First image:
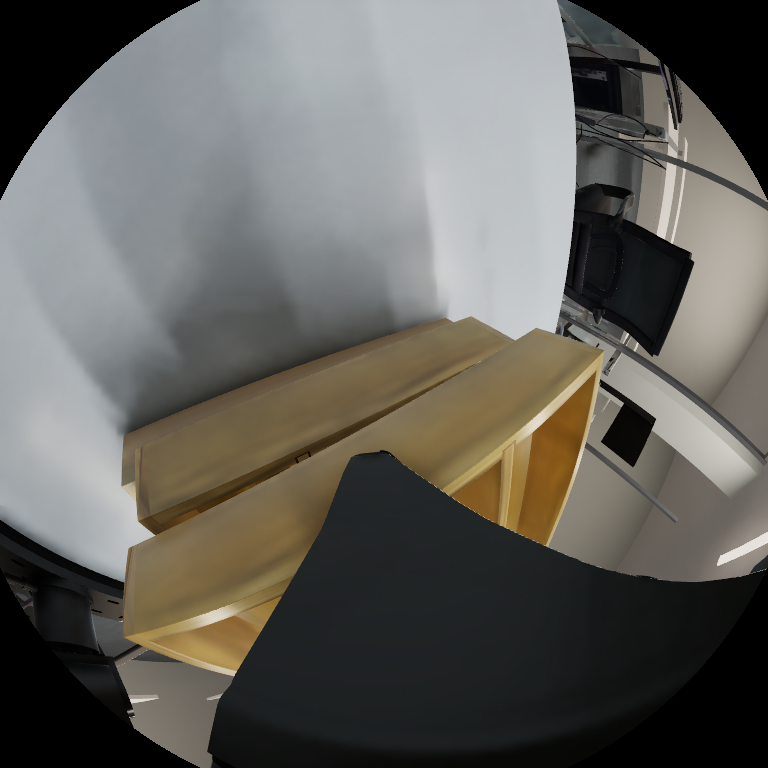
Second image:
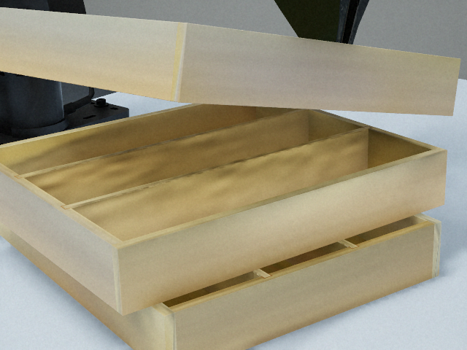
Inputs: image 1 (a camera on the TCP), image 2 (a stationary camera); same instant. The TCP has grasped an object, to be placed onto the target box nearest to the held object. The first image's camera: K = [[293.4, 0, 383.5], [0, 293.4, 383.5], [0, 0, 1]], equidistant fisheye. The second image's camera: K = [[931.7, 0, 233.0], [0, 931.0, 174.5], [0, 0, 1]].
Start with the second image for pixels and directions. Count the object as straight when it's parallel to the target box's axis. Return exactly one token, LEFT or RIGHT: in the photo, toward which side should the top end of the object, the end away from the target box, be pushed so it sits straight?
LEFT

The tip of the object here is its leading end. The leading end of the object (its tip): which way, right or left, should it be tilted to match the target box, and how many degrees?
Right, 8°
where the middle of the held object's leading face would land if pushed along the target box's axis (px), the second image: (218, 147)
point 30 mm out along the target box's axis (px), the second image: (202, 108)

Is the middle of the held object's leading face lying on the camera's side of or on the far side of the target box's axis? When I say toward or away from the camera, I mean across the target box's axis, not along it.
far side

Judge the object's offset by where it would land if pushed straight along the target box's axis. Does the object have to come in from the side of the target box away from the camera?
Yes
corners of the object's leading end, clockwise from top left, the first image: (127, 547), (536, 327), (511, 547), (345, 657)
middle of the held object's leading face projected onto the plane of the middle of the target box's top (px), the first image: (379, 524)
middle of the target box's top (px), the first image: (378, 531)
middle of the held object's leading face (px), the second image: (216, 91)

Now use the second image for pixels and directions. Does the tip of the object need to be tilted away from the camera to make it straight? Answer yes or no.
yes

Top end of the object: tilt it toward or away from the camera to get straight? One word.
toward
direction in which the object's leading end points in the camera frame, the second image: [-0.11, 0.99, 0.13]
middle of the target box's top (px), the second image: (203, 150)
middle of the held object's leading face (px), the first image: (414, 567)
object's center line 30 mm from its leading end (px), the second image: (221, 47)

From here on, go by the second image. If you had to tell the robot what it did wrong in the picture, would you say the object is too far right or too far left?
I'd say it's too far right.

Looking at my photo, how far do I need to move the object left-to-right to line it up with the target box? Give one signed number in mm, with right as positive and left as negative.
-10.3 mm
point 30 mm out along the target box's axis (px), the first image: (402, 562)

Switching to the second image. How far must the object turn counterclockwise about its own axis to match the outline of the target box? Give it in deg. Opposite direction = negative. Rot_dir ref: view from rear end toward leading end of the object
-8
